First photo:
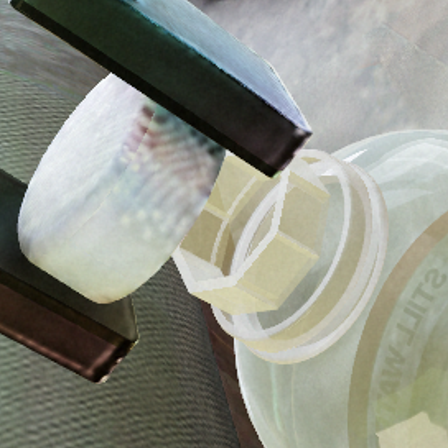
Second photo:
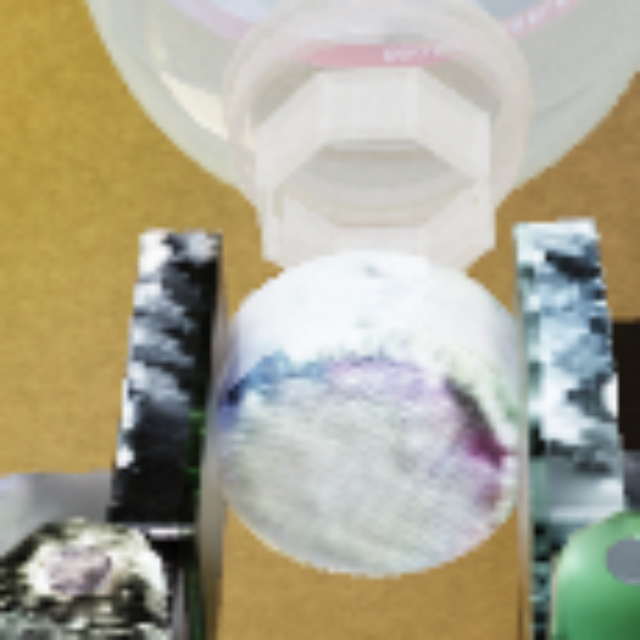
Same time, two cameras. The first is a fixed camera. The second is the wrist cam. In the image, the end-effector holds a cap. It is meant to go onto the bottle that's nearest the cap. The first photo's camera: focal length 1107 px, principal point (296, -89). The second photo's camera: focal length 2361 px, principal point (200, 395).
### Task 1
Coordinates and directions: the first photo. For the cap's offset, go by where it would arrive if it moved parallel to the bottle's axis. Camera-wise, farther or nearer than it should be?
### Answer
Nearer
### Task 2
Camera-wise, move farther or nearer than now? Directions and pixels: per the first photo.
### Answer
Farther
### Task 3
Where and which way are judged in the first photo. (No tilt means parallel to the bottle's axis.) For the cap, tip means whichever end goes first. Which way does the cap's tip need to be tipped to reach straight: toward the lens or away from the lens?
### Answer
Away from the lens, by 9°.
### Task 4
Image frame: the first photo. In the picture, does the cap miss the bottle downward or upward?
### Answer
It misses downward in the picture.
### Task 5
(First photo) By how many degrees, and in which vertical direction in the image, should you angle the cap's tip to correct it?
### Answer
3° up
